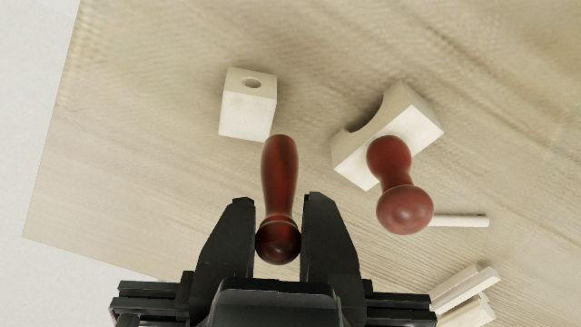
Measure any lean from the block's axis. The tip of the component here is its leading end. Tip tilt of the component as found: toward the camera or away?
As found, the tip is tilted 3° away from the camera.
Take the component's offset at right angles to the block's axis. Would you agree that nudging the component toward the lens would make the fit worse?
No
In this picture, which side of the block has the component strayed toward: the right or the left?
It has strayed toward the right.
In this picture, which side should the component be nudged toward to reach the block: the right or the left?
It should be nudged toward the left.
